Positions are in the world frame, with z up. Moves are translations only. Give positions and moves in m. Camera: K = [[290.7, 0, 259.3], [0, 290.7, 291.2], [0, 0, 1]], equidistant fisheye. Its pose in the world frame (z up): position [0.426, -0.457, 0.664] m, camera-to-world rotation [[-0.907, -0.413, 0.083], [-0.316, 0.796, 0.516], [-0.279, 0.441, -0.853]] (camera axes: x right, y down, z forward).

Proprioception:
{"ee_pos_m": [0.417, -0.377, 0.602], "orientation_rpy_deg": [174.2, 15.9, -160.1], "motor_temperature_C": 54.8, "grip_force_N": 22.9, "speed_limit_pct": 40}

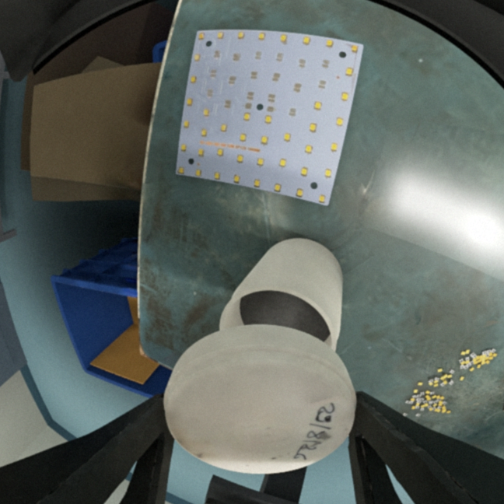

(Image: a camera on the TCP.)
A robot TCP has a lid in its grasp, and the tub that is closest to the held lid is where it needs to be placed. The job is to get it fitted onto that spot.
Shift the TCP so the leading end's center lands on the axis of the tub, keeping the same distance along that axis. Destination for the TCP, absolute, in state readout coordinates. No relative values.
[0.420, -0.376, 0.602]
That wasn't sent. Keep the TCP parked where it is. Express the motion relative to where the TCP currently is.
[0.000, 0.000, 0.000]
